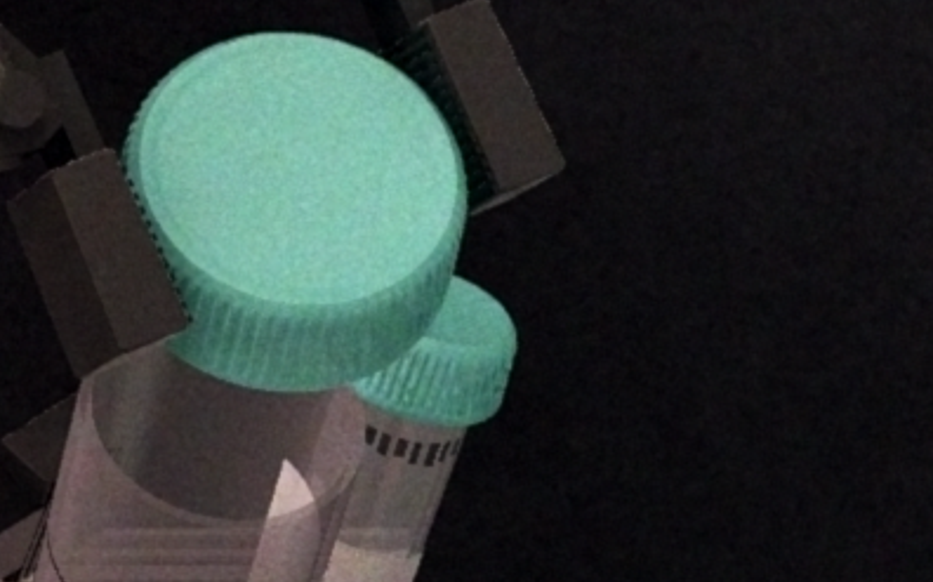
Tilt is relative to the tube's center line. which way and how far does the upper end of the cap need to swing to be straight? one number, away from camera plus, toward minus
+9°
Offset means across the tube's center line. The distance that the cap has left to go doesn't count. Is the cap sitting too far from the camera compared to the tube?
Yes
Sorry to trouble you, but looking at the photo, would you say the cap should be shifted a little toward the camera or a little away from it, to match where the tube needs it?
toward
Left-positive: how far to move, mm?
0.9 mm
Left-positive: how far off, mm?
-0.9 mm
